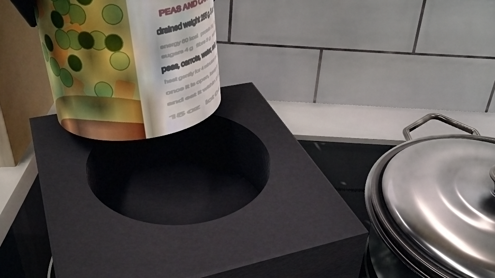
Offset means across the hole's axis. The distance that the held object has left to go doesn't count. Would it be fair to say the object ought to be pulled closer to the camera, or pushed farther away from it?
pulled
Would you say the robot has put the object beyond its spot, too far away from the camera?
Yes
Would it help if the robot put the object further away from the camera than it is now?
No
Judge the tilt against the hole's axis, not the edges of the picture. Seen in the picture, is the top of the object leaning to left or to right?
left
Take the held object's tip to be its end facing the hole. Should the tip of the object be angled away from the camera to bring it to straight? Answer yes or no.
yes
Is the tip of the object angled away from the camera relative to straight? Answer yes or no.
no
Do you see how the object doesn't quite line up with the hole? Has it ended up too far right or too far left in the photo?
It's ended up too far left.
